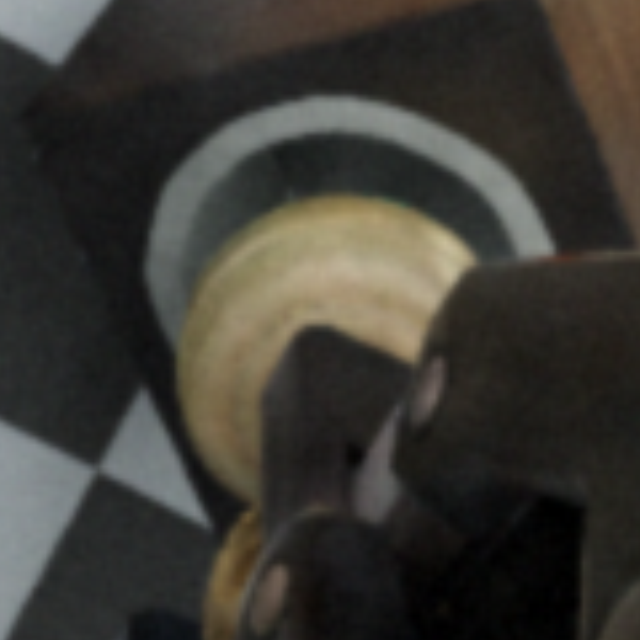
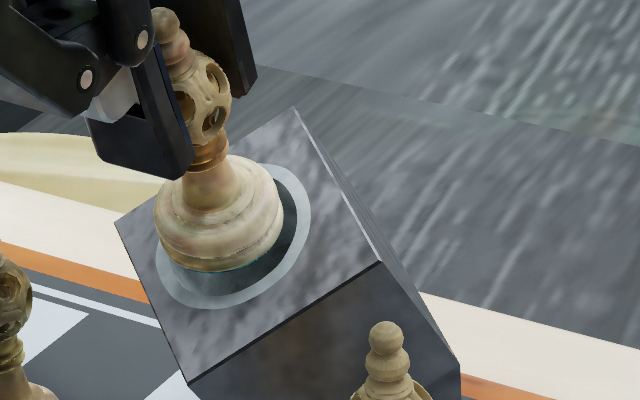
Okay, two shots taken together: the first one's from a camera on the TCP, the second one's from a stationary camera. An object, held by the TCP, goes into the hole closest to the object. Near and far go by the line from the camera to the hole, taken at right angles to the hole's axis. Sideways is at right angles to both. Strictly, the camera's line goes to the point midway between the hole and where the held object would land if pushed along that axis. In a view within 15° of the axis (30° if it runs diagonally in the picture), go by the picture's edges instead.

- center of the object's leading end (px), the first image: (342, 334)
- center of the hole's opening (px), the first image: (353, 288)
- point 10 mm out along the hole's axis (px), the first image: (327, 347)
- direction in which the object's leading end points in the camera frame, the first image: [-0.08, -0.28, 0.96]
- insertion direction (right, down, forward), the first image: [0.18, -0.37, 0.91]
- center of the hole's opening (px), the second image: (232, 234)
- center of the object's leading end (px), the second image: (223, 227)
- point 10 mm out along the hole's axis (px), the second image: (213, 211)
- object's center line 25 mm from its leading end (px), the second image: (200, 154)
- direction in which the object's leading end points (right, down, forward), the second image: [0.17, 0.66, 0.73]
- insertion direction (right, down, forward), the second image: [0.41, 0.53, 0.74]
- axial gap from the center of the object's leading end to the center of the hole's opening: 5.4 mm
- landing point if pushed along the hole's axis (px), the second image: (233, 239)
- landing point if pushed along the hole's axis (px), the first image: (355, 303)
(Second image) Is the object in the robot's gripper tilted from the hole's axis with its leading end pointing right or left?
left
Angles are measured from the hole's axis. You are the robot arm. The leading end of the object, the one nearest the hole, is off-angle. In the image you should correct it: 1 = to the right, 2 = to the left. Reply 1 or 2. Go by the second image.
1
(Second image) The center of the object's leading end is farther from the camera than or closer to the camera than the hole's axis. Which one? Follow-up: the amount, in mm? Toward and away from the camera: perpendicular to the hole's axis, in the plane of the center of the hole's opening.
1.4 mm closer
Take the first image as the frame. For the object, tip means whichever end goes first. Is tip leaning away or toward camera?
away
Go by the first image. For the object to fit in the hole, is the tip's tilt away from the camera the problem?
Yes
